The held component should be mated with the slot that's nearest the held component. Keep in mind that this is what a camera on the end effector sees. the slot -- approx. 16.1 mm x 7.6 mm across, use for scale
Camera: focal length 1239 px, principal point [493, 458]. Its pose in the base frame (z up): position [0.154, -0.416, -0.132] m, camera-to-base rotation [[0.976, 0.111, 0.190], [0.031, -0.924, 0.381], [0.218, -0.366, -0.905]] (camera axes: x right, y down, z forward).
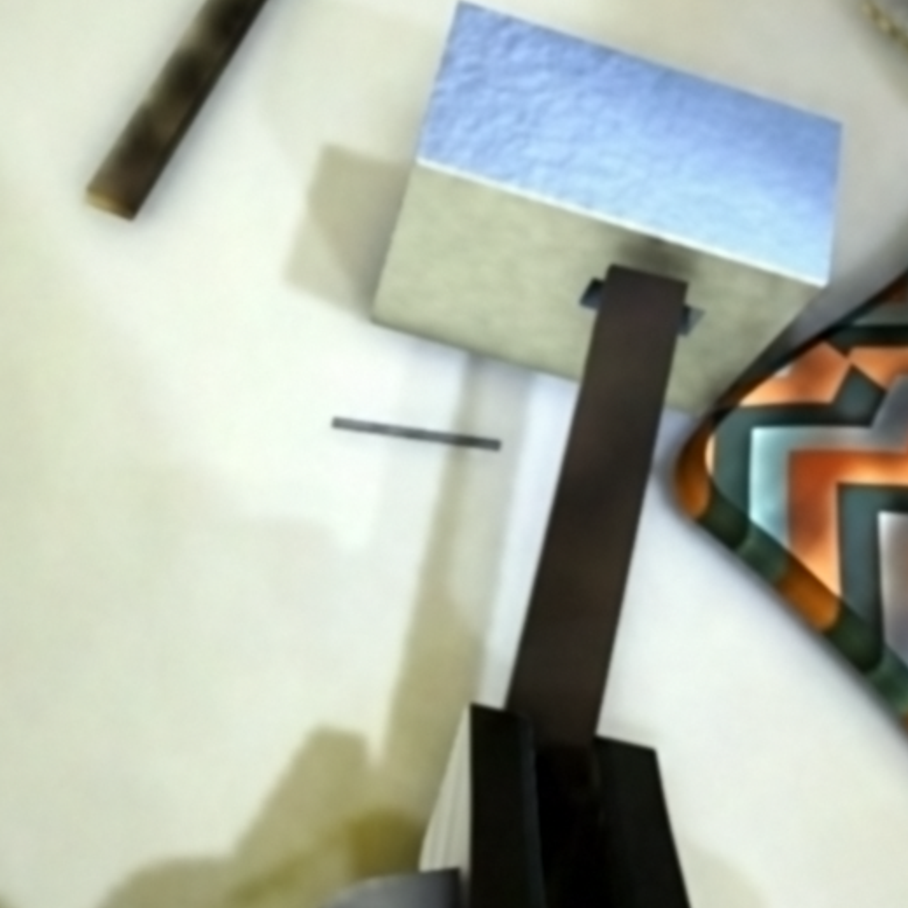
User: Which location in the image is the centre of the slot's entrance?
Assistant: [640, 307]
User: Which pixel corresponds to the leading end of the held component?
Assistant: [647, 274]
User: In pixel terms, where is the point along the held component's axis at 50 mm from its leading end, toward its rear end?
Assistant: [567, 654]
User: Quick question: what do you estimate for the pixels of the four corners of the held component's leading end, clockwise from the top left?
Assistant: [611, 259], [688, 282], [683, 289], [607, 266]
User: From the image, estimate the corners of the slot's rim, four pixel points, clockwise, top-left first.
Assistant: [593, 277], [707, 311], [686, 336], [576, 304]
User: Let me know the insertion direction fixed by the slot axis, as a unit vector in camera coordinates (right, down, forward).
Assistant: [0.19, -0.89, 0.41]
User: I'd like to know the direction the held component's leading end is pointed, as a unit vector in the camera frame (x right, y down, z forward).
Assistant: [0.22, -0.93, 0.30]
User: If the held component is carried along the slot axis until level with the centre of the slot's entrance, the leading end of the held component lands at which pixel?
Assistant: [649, 267]
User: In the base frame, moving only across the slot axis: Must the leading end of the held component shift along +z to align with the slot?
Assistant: No
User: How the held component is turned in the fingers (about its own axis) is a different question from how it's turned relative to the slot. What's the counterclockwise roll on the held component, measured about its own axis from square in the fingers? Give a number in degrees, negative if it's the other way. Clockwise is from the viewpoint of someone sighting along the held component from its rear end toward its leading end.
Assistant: 0.0
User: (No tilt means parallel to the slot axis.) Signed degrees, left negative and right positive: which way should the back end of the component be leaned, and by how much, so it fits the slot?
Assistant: +2.2°
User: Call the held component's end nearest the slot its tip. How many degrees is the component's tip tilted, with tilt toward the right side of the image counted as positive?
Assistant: 2.2°
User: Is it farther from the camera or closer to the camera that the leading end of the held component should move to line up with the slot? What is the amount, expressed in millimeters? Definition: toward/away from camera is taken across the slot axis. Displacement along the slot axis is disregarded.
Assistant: Farther, 10.0 mm
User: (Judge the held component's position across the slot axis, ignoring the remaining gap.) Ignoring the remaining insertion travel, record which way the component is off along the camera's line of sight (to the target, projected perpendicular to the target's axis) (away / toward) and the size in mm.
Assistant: Toward, 10.0 mm
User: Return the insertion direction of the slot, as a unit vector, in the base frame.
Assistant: [0.16, 0.99, 0.00]
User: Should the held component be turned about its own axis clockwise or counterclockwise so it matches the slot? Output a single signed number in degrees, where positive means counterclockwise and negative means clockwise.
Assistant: -1.0
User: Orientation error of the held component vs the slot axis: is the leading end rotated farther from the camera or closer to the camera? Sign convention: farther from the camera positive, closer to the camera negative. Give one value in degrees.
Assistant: -6.1
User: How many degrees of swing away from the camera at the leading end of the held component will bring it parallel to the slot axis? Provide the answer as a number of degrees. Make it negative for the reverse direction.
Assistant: 6.1
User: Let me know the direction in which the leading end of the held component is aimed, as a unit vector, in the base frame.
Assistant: [0.17, 0.98, 0.11]
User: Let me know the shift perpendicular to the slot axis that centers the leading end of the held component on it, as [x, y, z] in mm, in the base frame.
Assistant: [2.2, -0.4, -9.7]
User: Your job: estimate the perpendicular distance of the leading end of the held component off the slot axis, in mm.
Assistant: 10.0 mm
